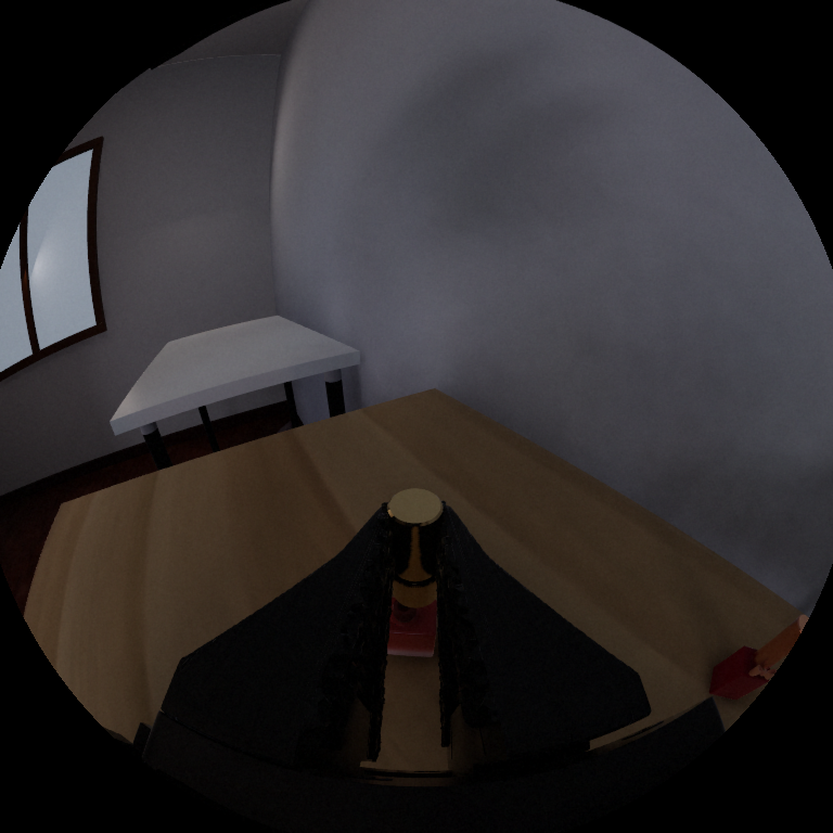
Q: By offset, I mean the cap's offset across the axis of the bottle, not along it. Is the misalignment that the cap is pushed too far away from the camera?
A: No
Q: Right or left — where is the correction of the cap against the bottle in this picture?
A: Left
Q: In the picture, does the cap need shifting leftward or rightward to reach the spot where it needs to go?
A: It needs shifting leftward.
